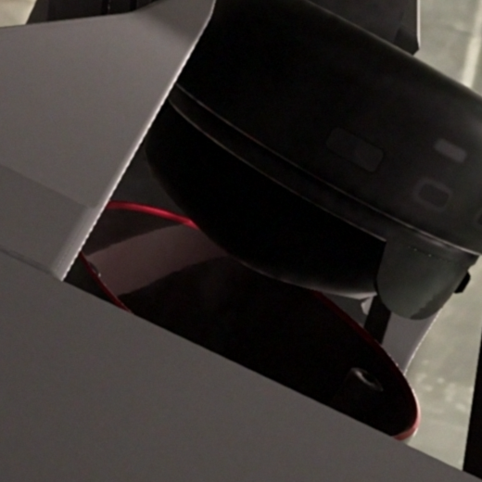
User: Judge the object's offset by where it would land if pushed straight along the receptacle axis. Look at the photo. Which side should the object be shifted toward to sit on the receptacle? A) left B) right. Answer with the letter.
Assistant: B

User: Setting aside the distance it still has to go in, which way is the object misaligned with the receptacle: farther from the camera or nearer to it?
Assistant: Farther
